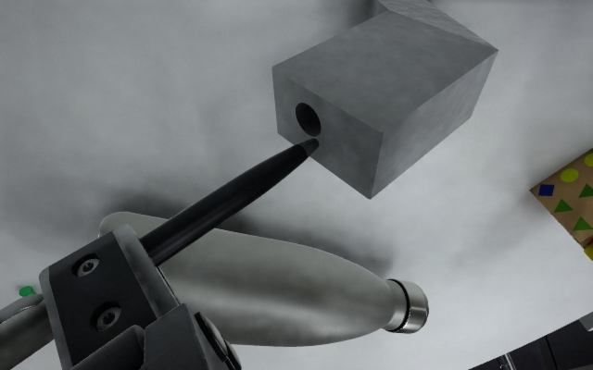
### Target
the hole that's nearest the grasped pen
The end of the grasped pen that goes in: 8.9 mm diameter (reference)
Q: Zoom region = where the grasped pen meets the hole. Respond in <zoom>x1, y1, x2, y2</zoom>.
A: <zoom>260, 80, 380, 200</zoom>
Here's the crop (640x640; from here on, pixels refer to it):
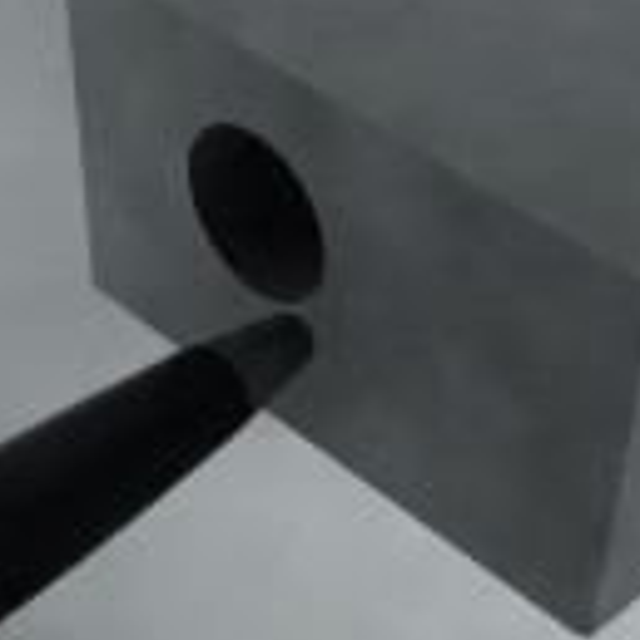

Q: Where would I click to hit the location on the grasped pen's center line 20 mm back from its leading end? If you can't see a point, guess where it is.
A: (47, 497)

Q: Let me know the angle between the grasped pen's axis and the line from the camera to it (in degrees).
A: 58.9°

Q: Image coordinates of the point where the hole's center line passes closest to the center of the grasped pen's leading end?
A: (231, 229)

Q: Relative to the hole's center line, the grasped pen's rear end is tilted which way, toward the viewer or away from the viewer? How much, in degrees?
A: Away, 0.7°

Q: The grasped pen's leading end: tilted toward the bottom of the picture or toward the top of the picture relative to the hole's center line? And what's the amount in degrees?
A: Up, 0.4°

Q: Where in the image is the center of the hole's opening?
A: (254, 215)

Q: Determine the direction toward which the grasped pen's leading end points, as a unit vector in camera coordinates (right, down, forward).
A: [0.74, -0.52, 0.42]

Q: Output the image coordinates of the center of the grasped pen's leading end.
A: (300, 332)

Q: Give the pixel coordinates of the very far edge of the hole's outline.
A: (212, 245)

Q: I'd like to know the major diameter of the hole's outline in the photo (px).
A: 200 px

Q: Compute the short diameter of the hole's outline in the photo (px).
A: 107 px

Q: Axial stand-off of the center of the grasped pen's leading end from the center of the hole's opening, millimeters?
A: 2.0 mm

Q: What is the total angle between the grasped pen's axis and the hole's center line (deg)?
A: 0.8°
